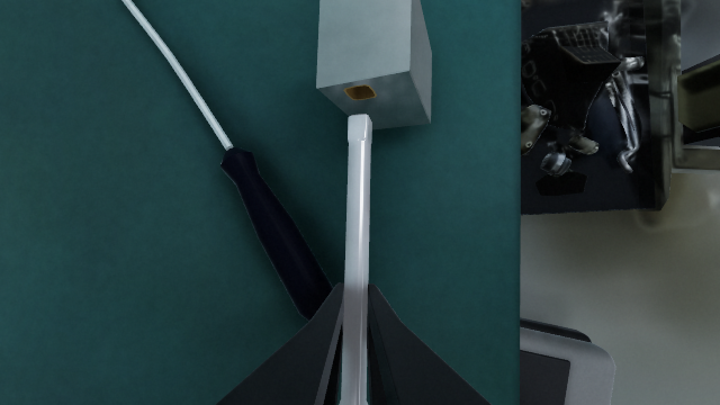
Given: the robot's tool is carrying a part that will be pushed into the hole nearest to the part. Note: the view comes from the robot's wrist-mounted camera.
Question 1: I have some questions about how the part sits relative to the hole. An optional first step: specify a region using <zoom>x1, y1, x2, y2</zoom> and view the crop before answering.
<zoom>290, 40, 440, 190</zoom>
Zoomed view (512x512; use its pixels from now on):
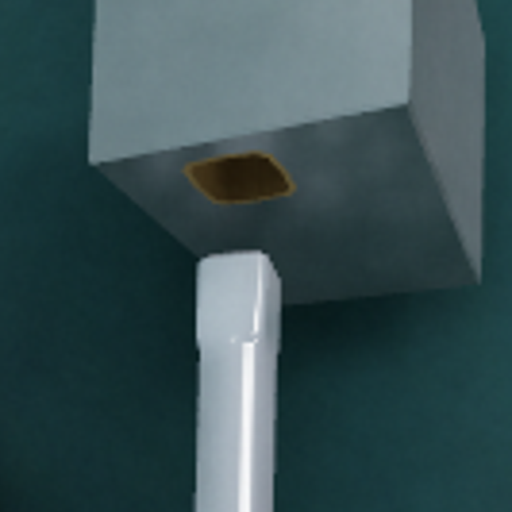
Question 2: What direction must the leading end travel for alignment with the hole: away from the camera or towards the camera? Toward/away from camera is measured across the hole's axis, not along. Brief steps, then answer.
Leading end at (240, 264), hole at (240, 179)
Gap along the axis ≈ 7.6 mm
Pushed straight in, it lands at (241, 209)
Its miss has a component of 29.2 px away from the camera
Scale that way ≈ 3.58 px/mm
Offset = 29.2 / 3.58 = 8.2 mm
=> towards
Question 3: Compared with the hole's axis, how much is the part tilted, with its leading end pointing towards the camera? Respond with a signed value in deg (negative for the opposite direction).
-4
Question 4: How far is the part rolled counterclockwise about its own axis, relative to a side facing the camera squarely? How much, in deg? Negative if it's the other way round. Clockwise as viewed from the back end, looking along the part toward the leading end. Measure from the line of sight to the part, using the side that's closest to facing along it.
16
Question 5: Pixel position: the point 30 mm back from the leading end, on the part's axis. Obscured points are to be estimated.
(234, 485)
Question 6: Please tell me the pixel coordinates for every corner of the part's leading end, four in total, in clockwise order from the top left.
(195, 252), (266, 244), (282, 276), (216, 283)
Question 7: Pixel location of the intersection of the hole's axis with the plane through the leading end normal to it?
(238, 239)
